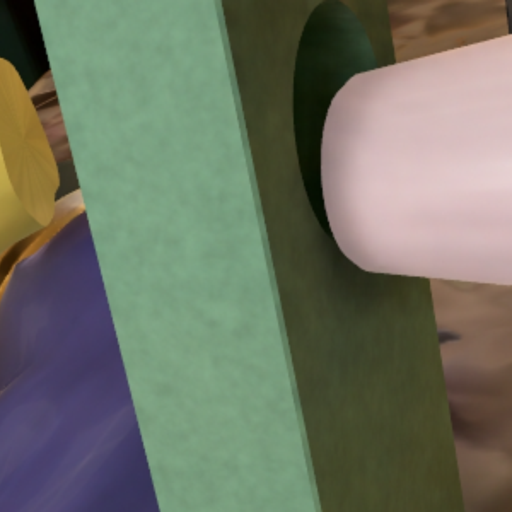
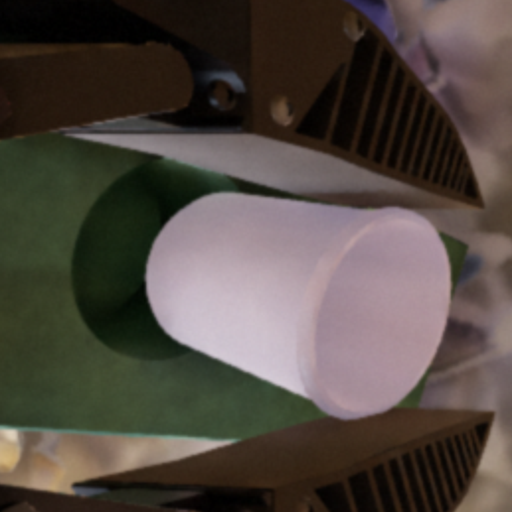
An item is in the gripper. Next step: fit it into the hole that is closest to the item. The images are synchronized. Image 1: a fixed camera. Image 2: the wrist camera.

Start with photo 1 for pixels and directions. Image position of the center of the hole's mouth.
(344, 124)
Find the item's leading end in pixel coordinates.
(356, 173)
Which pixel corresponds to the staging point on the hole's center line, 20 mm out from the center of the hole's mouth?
(480, 109)
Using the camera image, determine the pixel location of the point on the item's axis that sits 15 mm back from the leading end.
(455, 166)
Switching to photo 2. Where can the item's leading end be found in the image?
(211, 268)
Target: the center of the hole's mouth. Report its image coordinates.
(174, 260)
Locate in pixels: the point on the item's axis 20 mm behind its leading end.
(303, 293)
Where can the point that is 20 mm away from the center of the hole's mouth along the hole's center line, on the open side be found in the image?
(269, 286)
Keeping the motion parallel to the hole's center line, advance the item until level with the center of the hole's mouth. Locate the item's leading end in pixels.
(209, 268)
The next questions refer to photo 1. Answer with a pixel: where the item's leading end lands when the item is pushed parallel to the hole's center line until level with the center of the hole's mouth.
(354, 174)
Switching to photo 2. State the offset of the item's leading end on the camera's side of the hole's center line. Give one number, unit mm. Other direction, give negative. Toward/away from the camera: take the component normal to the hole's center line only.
-8.0
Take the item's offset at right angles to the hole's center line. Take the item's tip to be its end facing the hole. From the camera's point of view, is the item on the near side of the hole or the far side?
The far side.
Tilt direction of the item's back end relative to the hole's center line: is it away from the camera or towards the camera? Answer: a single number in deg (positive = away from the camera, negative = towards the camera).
0
